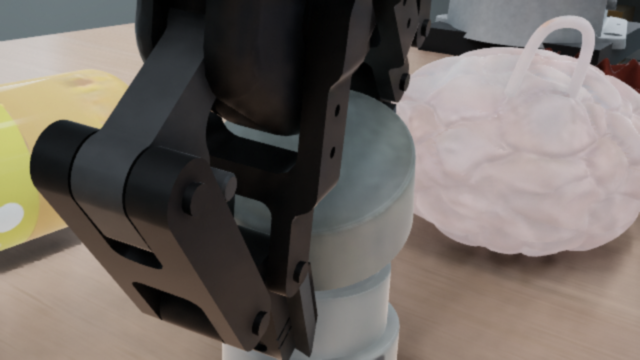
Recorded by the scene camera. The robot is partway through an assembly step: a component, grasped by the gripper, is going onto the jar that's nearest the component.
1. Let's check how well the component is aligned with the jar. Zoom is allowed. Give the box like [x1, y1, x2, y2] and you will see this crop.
[150, 50, 460, 360]
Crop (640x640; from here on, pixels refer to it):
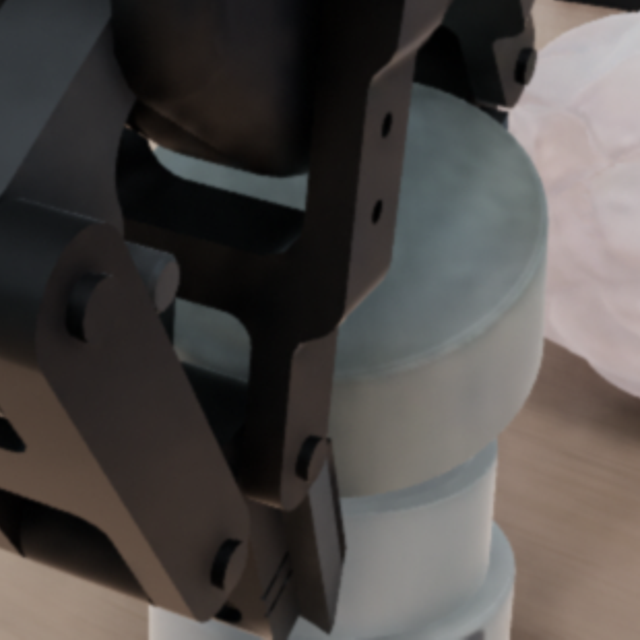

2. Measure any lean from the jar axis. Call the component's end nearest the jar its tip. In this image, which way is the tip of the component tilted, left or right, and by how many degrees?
Right, 5 degrees

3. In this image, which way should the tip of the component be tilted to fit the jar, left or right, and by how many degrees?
Left, 5 degrees

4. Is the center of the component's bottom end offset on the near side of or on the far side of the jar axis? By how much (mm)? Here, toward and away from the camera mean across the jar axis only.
0 mm

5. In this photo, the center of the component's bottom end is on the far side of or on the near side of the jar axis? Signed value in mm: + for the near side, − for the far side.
0

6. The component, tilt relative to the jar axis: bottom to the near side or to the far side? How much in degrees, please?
far side, 26°

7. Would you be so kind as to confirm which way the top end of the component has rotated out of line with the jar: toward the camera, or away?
Toward
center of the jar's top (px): (336, 432)
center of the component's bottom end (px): (342, 333)
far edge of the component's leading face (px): (339, 195)
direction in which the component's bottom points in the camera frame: [0.06, 0.69, 0.72]
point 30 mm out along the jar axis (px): (344, 225)
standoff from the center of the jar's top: 15 mm
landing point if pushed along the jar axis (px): (338, 431)
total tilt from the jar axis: 26°
